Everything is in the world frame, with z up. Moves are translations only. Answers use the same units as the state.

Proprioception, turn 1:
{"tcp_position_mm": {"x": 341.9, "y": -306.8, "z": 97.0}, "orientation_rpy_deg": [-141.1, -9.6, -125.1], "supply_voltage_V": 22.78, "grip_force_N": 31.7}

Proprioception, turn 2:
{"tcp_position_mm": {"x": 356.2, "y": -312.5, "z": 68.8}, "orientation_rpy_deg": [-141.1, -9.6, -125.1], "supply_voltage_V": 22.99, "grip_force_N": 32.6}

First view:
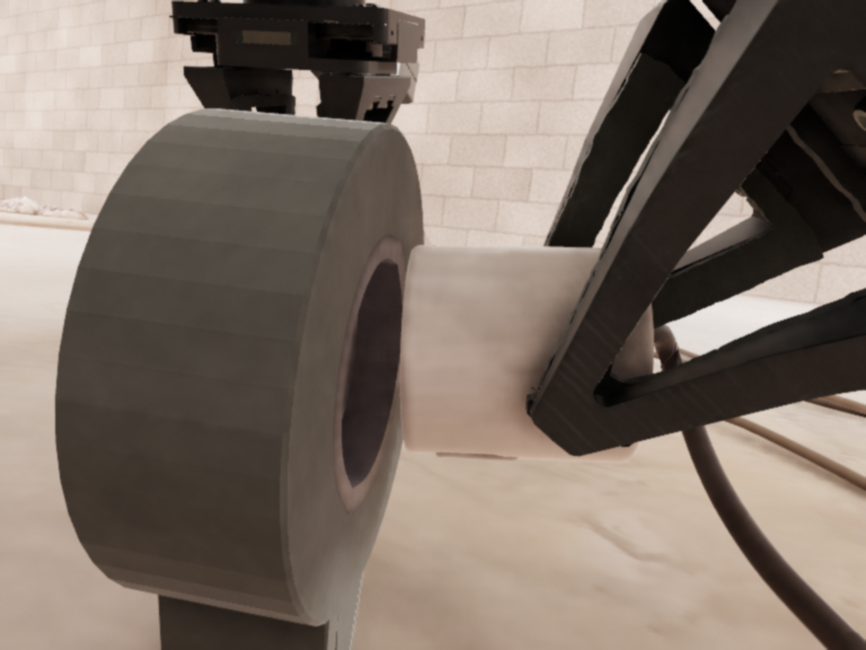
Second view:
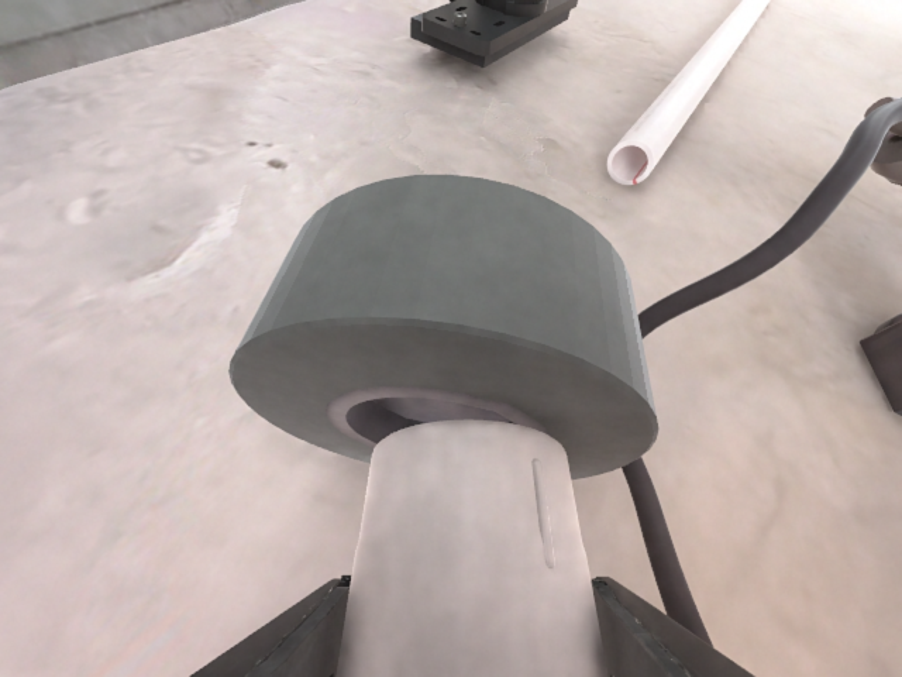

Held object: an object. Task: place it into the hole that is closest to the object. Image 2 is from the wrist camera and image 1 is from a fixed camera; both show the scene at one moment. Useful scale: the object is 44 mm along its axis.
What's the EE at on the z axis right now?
68.8

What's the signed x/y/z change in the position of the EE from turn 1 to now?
{"x": 14.3, "y": -5.7, "z": -28.2}
